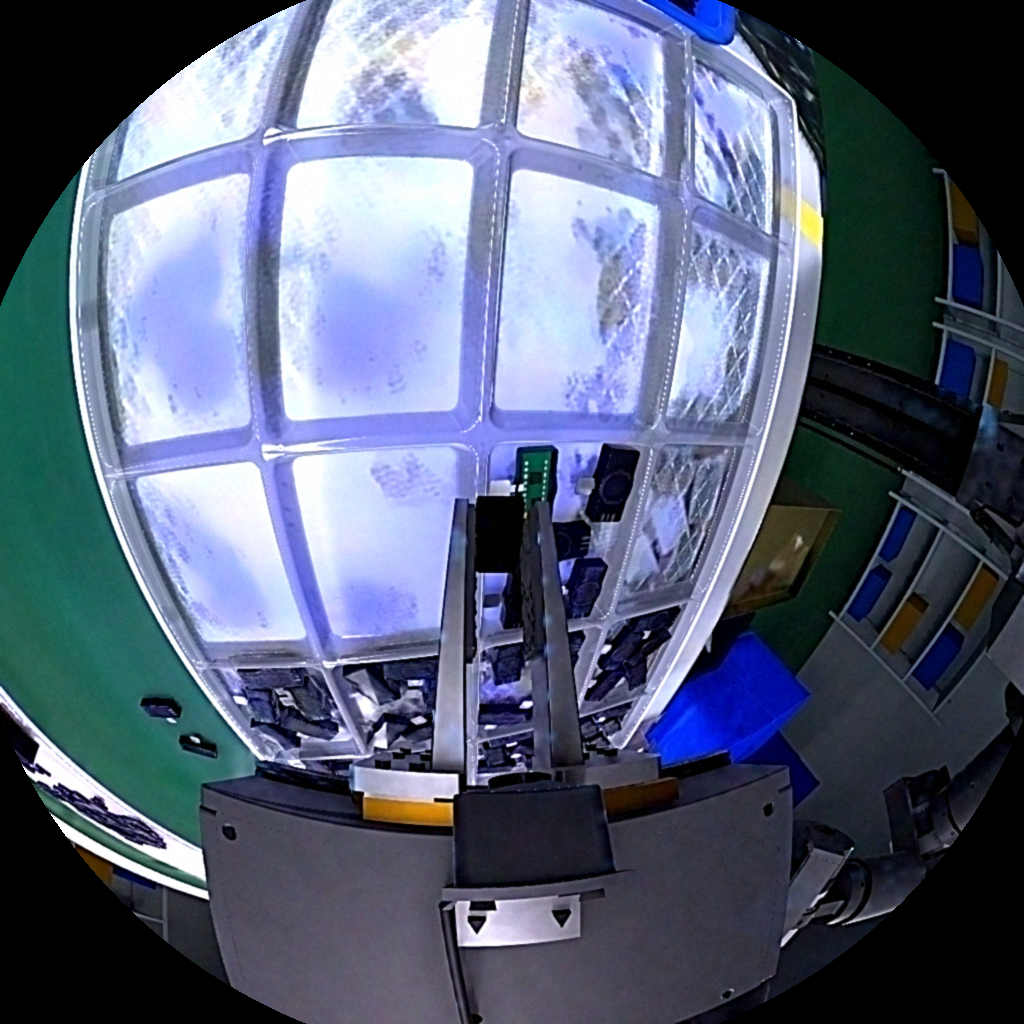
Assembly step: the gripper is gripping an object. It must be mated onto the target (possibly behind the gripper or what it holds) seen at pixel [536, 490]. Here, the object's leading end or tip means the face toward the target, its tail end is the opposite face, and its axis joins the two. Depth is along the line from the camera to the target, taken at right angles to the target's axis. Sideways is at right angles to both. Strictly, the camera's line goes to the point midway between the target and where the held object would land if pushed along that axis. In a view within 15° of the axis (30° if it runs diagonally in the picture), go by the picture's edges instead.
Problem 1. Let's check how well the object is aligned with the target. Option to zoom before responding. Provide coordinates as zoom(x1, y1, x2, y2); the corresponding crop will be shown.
zoom(350, 370, 630, 650)
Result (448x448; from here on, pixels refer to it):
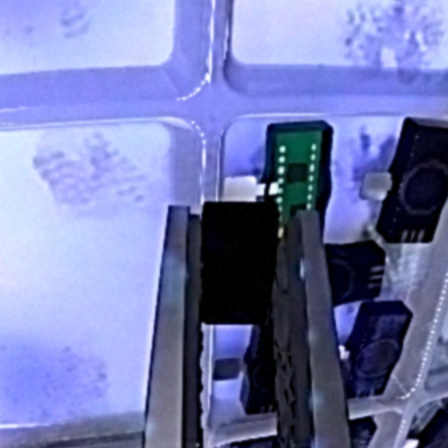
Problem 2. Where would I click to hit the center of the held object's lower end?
x=237, y=264
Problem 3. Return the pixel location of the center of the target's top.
x=298, y=192
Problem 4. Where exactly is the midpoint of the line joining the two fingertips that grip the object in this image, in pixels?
x=239, y=243
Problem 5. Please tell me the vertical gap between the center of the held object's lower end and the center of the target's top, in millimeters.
17.1 mm
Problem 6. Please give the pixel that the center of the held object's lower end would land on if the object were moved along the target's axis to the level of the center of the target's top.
x=218, y=225
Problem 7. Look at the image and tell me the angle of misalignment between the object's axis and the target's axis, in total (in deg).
16°
